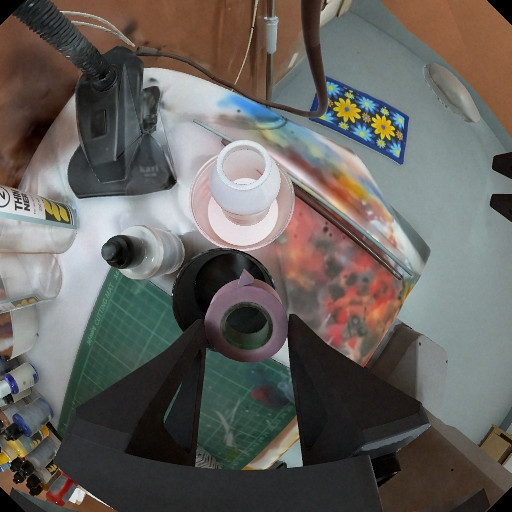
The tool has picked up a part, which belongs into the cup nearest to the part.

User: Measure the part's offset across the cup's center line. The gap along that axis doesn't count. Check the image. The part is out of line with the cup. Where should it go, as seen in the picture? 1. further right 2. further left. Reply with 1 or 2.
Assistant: 2
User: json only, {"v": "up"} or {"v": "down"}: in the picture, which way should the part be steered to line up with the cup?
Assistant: {"v": "up"}
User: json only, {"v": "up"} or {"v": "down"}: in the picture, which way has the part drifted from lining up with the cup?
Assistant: {"v": "down"}
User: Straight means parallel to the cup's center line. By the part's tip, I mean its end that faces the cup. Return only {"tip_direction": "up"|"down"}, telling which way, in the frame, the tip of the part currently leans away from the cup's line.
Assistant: {"tip_direction": "up"}
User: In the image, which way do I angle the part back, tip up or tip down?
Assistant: Tip down
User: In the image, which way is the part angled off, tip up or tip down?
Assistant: Tip up
